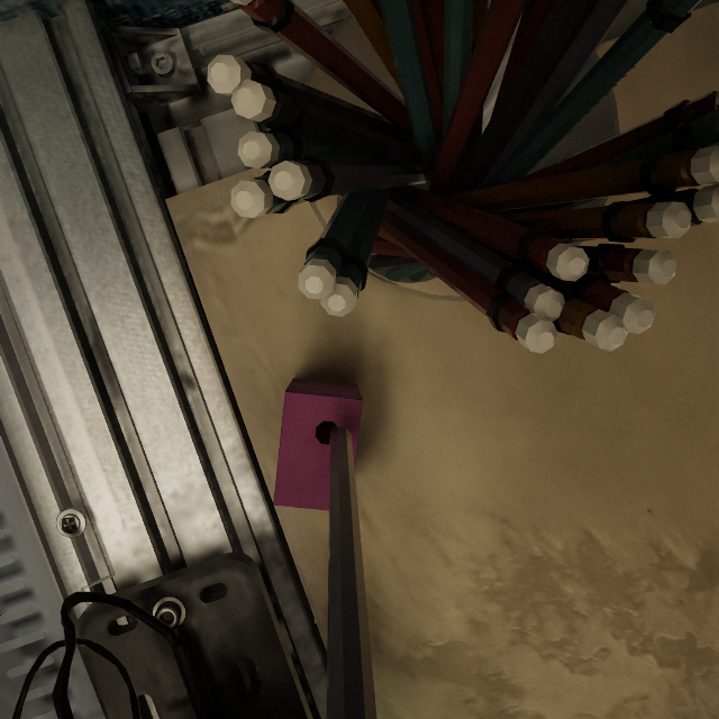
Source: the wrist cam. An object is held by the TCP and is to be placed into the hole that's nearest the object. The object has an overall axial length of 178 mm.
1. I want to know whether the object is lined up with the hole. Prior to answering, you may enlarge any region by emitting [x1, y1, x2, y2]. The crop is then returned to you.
[270, 370, 390, 490]
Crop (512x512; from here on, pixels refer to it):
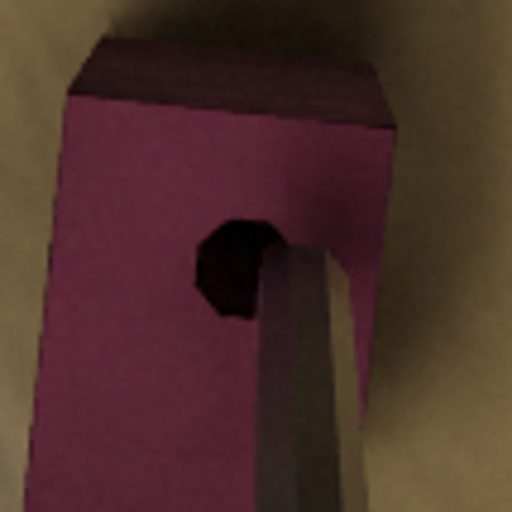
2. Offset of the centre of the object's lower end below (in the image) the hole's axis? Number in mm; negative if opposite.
0.1
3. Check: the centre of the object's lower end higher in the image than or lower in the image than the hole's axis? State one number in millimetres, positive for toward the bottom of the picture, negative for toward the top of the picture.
0.1
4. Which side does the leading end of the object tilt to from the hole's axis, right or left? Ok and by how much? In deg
0 degrees
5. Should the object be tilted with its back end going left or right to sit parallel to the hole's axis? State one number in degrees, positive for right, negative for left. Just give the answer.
0
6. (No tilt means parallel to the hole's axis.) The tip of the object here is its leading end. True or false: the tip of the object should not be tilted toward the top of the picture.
True
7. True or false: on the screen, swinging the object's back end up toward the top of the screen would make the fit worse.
False
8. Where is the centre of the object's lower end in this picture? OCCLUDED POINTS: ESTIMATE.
[302, 286]
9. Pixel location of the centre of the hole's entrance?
[245, 269]
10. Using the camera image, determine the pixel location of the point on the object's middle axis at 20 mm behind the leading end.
[305, 362]
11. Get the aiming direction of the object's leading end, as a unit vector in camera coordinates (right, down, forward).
[-0.03, -0.17, 0.98]
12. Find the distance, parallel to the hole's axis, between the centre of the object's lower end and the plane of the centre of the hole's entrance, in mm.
Unclear when looking along the axis: about 0 to 28 mm. A side view would settle it.
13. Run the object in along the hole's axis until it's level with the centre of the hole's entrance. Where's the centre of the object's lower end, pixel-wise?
[301, 270]
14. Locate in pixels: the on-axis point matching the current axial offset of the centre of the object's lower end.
[244, 284]
